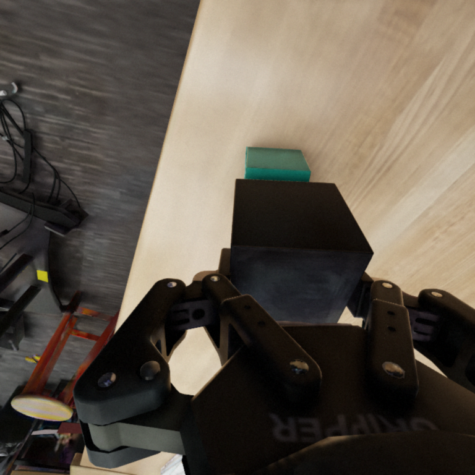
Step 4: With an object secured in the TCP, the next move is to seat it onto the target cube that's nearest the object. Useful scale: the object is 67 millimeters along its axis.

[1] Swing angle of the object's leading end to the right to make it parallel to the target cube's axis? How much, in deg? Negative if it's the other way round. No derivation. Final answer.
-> +1

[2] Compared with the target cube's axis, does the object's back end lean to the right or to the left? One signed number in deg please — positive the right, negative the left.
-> +1

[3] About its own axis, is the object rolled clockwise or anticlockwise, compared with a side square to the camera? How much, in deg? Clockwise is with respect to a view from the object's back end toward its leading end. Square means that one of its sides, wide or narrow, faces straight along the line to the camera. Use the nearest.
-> 15° clockwise

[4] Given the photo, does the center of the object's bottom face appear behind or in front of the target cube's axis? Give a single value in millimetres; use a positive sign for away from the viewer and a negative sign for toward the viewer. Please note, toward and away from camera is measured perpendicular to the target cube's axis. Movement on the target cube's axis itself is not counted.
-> +15

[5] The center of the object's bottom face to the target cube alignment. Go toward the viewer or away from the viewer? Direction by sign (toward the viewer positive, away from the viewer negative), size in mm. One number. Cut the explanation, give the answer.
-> +15

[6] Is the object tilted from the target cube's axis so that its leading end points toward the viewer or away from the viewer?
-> Toward

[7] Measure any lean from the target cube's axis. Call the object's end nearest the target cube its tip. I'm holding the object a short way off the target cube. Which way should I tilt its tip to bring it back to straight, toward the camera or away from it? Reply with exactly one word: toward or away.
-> away

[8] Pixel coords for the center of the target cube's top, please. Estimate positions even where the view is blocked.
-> (274, 199)

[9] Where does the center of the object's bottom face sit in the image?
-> (278, 220)

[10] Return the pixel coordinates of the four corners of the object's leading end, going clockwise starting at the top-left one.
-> (235, 177), (335, 182), (312, 255), (232, 251)

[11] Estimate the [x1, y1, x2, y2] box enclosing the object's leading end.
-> [232, 177, 335, 255]

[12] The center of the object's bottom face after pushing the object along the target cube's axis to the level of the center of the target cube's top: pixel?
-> (277, 216)

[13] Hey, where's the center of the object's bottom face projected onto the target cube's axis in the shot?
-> (274, 203)
